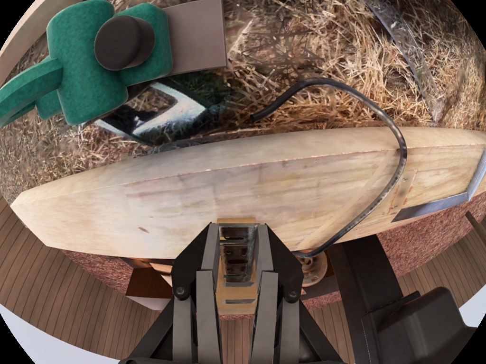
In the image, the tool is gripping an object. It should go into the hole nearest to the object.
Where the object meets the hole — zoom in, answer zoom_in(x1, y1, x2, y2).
zoom_in(190, 210, 290, 310)
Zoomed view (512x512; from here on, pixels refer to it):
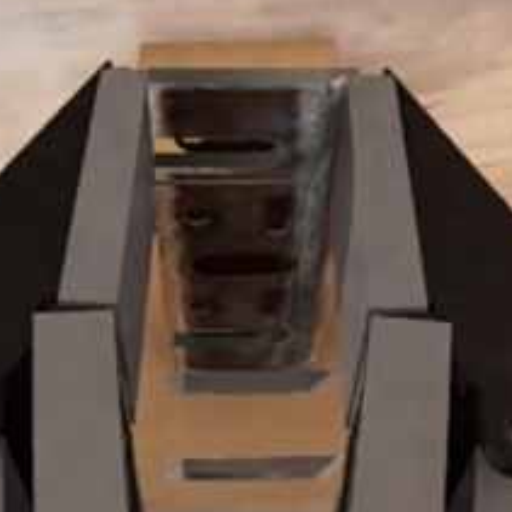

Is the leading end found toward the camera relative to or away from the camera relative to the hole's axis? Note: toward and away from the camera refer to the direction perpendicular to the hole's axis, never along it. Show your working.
Leading end at [246, 366], hole at [258, 382]
Gap along the axis ≈ 1.3 mm
Pushed straight in, it lands at [246, 368]
Its miss has a component of 15.0 px away from the camera
Scale that way ≈ 4.77 px/mm
Offset = 15.0 / 4.77 = 3.1 mm
Answer: Away

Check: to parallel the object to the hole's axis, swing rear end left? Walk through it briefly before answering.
Leading end at [246, 366]
50 mm back along its center line: [251, 218]
If it were straight, that would be at [233, 235]
The difference has a component of 19.8 px right
At about 6.89 px/mm, that's 19.8 / 6.89 = 2.9 mm
Its rear end leans asin(2.9 / 50) = 3° that way, so its leading end points left
Answer: Yes

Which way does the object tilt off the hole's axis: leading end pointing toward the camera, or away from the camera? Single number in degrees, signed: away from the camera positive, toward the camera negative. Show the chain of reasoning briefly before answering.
If it were straight, the object would be seen about 23° from end-on
It's seen about 26° from end-on
Its rear end leans 26 - 23 = 3° away from the camera, so its leading end points toward the camera
Answer: -3
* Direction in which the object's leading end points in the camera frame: [-0.03, 0.83, 0.56]
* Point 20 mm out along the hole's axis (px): [255, 340]
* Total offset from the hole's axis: 3.7 mm
